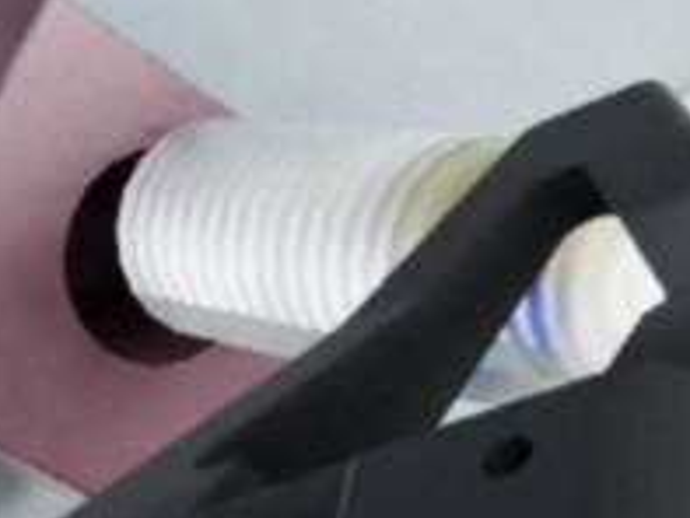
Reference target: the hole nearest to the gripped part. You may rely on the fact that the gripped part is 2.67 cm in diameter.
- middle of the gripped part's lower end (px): [204, 226]
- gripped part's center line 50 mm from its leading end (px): [452, 263]
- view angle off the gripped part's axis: 31°
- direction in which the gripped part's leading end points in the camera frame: [-0.51, -0.02, 0.86]
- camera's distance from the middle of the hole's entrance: 25.8 cm
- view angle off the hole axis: 29°
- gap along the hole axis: 5.7 mm
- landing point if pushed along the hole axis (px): [181, 223]
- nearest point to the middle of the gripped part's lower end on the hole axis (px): [185, 260]

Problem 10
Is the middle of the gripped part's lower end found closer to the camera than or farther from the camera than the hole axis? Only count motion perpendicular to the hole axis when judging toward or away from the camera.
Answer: farther

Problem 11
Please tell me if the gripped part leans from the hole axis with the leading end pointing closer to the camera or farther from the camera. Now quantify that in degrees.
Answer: closer, 1°
